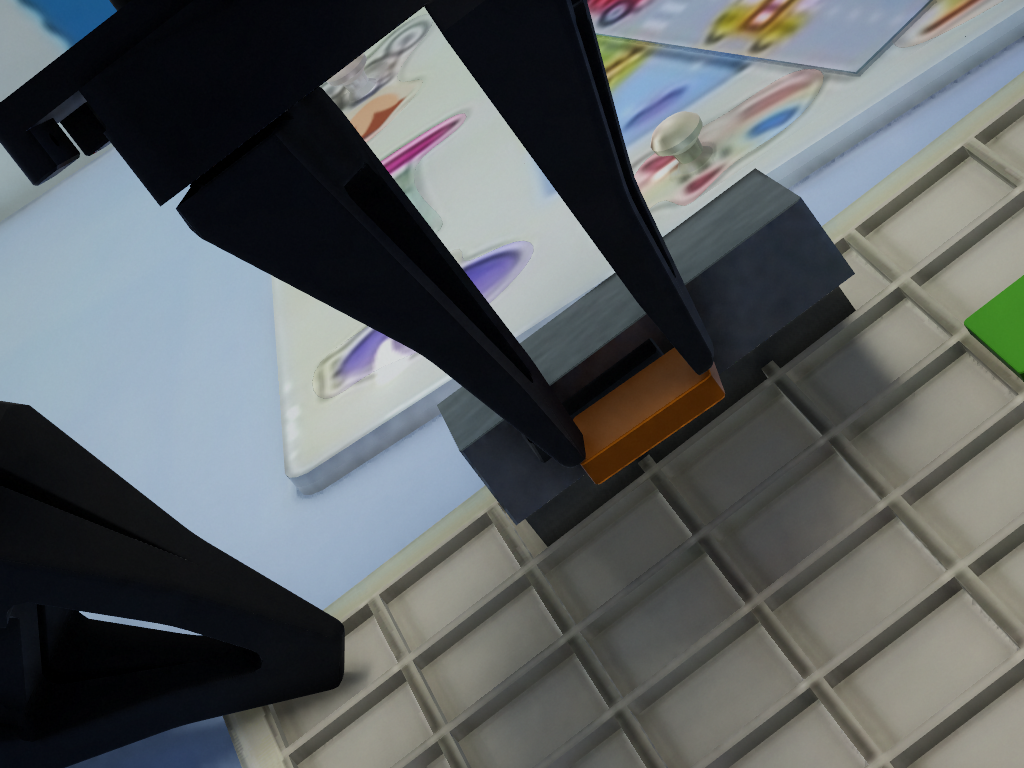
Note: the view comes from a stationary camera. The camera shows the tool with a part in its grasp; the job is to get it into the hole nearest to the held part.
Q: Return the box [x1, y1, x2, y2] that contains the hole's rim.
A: [520, 336, 673, 464]
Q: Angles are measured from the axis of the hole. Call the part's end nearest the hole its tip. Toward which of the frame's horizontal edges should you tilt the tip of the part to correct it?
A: Toward the bottom edge
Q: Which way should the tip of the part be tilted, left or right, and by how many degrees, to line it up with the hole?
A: Left, 5 degrees
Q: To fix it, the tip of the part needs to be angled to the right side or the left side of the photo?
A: It needs to be angled to the left side.
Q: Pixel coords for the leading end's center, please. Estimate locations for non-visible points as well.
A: [641, 385]
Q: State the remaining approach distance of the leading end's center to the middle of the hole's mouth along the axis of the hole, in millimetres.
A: Hard to tell from nearly end-on: about 0 to 34 mm. A look from the side would settle it.
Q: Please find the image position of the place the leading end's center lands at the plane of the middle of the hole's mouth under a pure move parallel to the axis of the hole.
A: [636, 380]
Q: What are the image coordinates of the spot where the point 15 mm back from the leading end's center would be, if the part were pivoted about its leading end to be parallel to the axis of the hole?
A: [656, 403]
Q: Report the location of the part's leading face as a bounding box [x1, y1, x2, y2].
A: [571, 331, 711, 439]
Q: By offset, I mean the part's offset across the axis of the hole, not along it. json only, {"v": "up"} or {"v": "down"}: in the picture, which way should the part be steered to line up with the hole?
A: {"v": "down"}
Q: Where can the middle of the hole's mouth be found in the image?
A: [597, 400]
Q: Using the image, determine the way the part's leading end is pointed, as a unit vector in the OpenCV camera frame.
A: [-0.03, -0.28, 0.96]
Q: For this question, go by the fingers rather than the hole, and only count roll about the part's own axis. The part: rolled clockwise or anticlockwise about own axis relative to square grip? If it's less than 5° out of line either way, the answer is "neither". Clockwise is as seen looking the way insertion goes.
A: neither
